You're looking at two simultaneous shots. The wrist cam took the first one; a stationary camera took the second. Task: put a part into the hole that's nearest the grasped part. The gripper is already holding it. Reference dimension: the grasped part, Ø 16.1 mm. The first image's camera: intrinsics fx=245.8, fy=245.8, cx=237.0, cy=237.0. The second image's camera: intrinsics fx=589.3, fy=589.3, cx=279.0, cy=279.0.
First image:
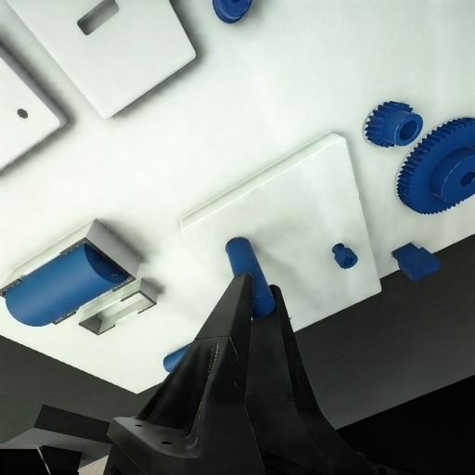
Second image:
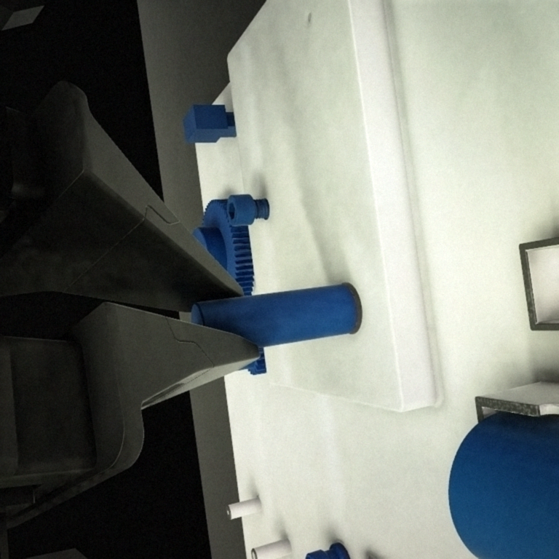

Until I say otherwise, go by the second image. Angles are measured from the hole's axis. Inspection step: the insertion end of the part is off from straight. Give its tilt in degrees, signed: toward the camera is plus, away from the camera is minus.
2°
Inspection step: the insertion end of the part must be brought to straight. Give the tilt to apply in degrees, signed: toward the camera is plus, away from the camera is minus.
-2°
